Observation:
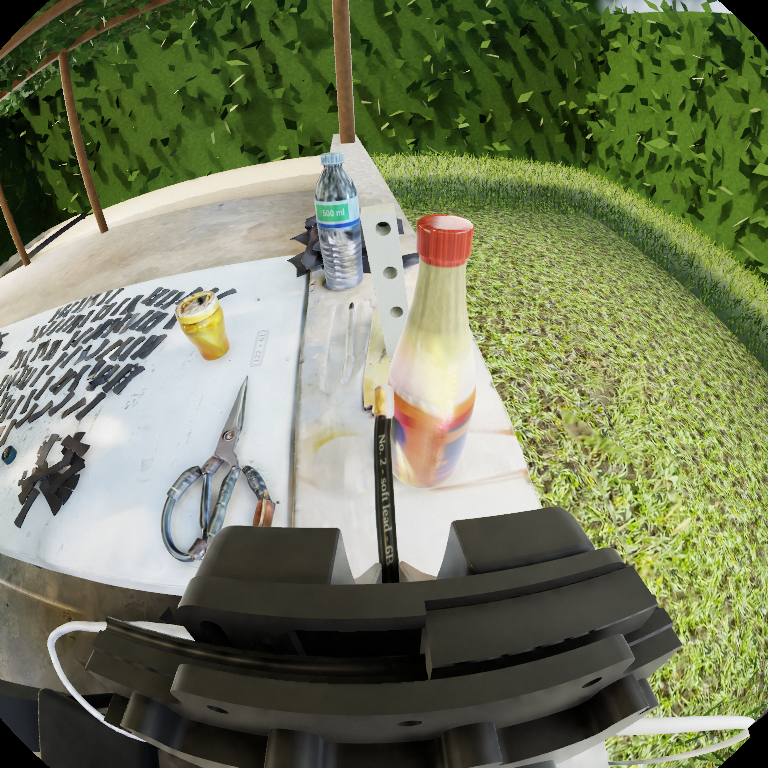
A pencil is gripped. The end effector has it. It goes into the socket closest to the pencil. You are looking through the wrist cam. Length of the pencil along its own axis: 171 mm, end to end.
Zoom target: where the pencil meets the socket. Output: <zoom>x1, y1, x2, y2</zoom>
<zoom>230, 190, 510, 470</zoom>
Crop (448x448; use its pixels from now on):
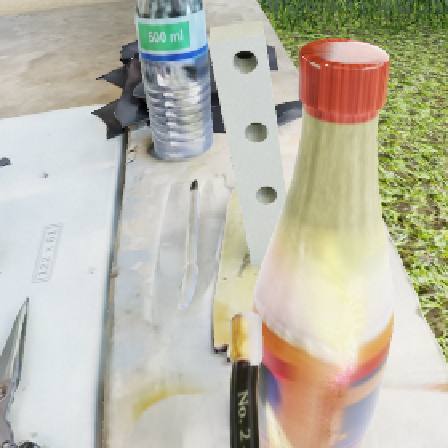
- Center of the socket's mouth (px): (256, 132)
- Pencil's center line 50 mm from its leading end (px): (251, 436)
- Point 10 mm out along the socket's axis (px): (256, 140)
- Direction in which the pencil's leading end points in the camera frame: [-0.03, -0.75, 0.66]
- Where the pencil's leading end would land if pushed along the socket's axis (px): (242, 132)
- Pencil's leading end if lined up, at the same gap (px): (267, 319)
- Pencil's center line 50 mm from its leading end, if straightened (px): (248, 431)

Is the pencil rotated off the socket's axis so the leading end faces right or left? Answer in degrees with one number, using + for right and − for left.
-0.9

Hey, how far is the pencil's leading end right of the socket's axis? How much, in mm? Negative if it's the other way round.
-8.2

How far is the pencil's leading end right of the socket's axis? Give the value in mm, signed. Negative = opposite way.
-8.2

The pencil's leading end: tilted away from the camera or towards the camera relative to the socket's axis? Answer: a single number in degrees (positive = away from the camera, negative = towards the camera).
-3.7

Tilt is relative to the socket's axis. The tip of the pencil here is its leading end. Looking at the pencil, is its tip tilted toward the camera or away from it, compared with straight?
toward

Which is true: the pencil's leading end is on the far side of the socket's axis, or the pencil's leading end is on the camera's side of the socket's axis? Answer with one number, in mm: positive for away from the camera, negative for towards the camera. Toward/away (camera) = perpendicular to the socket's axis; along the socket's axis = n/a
-0.4
